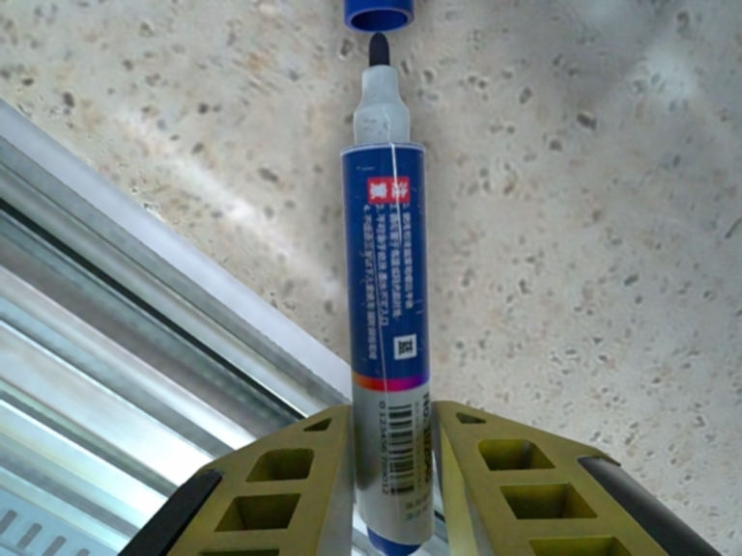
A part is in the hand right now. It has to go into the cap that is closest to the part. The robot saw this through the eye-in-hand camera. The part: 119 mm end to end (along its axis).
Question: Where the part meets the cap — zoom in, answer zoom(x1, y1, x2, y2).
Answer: zoom(270, 0, 480, 210)
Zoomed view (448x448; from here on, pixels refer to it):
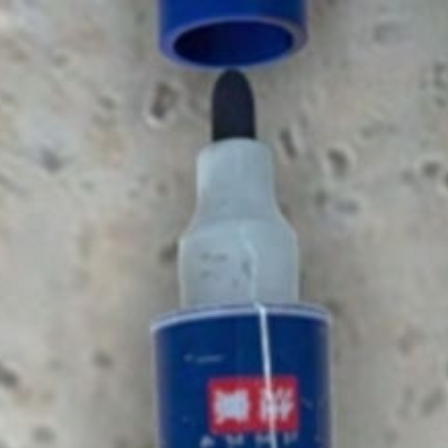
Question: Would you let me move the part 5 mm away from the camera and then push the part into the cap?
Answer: No. Tilt the part's tail end 10° away from the camera, pivoting on its leading end. Then make that move, and push it straight in.
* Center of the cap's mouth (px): [233, 45]
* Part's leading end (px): [231, 69]
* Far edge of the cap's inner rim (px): [233, 66]
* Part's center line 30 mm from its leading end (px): [242, 383]
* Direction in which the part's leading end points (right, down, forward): [-0.04, -0.99, -0.15]
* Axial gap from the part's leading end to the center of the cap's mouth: 4 mm
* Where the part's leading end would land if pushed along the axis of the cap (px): [230, 26]
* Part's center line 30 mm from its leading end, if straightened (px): [240, 385]
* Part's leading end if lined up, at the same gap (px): [234, 85]
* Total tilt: 10°
